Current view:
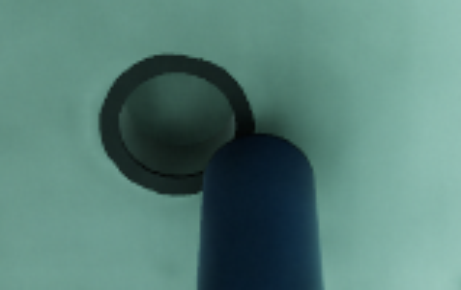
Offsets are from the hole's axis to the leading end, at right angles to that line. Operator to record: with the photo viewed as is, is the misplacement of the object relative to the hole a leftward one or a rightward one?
Rightward
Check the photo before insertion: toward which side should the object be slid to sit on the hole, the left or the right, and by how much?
The left, 12.0 mm
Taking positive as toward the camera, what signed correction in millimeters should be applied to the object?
+6.6 mm
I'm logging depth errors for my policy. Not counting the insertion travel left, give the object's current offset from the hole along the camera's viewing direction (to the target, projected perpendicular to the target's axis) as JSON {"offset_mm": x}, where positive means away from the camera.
{"offset_mm": 6.6}
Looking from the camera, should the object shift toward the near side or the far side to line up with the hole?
Near side
